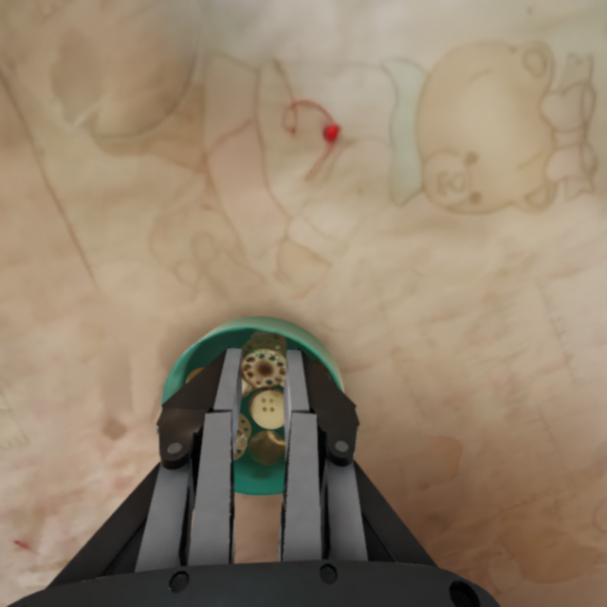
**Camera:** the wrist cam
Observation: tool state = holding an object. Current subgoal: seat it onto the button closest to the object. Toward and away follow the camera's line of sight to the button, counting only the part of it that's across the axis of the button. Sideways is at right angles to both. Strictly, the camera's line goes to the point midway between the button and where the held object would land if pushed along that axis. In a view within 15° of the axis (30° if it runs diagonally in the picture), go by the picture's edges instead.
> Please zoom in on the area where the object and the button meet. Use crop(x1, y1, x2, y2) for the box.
crop(220, 290, 320, 390)
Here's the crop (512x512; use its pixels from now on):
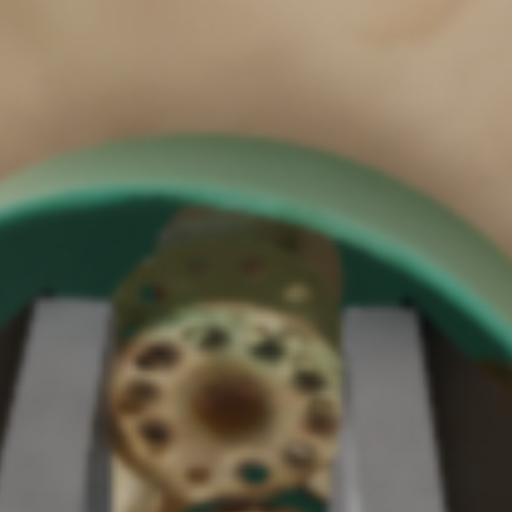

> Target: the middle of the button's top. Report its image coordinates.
[245, 282]

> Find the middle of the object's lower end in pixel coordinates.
[225, 333]

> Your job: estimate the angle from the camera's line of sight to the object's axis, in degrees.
35°

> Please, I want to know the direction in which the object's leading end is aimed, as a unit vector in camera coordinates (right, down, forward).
[-0.08, -0.44, 0.89]

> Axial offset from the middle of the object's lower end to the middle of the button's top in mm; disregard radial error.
7.9 mm

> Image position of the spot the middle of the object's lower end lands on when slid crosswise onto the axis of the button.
[230, 314]

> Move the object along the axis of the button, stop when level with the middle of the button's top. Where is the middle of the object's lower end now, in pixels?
[239, 301]

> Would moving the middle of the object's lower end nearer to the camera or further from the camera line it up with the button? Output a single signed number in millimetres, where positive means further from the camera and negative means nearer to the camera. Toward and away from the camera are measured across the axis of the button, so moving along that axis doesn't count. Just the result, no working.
-1.9

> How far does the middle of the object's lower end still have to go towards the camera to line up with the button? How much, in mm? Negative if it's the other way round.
1.9

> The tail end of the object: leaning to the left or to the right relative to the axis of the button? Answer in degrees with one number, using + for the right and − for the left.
13

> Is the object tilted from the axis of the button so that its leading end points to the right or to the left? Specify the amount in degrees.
Left, 13°

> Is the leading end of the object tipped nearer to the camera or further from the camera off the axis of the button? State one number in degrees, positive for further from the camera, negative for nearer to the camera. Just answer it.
-9

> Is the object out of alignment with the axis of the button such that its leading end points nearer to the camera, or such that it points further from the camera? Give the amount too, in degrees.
Nearer, 9°
